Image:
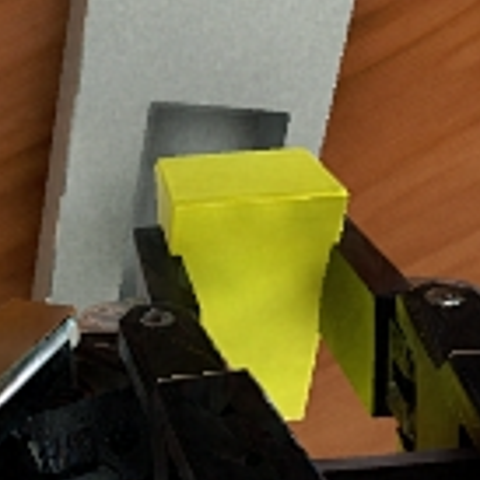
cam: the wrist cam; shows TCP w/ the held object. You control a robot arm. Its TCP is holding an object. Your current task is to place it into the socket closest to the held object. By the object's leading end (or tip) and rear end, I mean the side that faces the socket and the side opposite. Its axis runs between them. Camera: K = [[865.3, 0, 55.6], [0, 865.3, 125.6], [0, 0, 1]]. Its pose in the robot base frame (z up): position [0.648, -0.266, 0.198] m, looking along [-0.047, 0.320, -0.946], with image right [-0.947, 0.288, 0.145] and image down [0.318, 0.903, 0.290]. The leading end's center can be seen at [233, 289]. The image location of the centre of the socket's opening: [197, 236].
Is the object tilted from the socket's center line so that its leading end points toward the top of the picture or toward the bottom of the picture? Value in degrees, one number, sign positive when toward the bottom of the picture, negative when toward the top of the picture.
1.8
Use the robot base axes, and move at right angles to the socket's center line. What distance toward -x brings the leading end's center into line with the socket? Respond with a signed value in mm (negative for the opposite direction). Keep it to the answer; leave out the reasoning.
0.5
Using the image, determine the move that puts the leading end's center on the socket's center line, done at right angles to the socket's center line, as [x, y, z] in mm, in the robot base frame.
[-0.5, -0.2, 0.0]
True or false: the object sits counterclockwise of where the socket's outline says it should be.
True.
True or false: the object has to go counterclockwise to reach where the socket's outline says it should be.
False.
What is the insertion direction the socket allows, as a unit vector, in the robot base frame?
[0.00, 0.00, -1.00]
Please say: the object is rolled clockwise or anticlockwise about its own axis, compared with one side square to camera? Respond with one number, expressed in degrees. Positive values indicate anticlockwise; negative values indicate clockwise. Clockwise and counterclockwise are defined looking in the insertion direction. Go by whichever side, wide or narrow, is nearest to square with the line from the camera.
-20.3
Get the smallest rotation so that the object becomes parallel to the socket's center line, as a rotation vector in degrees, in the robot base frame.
[-4, -8, 0]
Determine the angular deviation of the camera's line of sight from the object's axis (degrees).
28.1
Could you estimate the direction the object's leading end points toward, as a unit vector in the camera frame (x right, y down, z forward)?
[0.00, -0.26, 0.96]
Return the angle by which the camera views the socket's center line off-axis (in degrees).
29.9
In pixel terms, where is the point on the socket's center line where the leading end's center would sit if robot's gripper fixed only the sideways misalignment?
[235, 288]
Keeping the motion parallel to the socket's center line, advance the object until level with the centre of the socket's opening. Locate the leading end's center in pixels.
[195, 238]
